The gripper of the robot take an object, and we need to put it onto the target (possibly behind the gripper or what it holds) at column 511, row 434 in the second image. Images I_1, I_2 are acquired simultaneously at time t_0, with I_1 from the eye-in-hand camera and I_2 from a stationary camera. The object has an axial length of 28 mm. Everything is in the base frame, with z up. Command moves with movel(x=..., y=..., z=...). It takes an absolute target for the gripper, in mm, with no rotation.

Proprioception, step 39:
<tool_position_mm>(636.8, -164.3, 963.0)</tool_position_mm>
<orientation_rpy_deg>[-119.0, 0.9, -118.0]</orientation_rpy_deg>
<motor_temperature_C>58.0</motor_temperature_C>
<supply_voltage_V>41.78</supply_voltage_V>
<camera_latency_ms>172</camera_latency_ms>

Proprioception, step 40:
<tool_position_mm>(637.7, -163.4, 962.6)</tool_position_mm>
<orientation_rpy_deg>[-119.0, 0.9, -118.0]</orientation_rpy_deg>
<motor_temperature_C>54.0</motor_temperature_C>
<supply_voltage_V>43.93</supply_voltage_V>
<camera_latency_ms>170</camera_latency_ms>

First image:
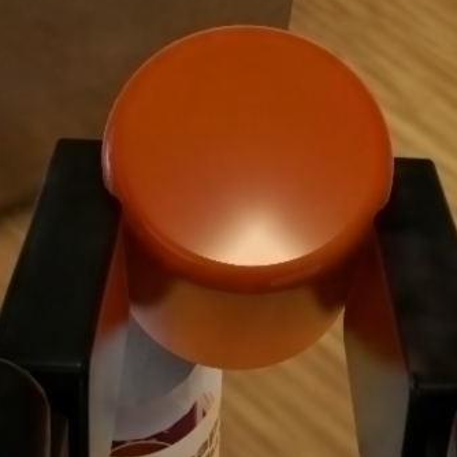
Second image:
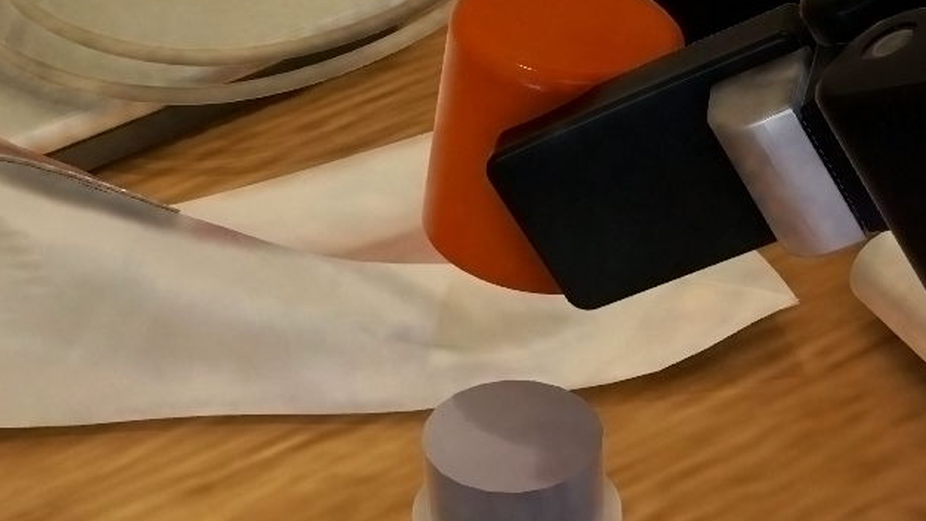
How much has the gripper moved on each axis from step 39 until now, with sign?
(0.9, 0.9, -0.4)

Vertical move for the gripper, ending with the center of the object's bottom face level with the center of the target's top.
movel(x=637.7, y=-163.4, z=942.5)

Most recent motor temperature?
54.0 C
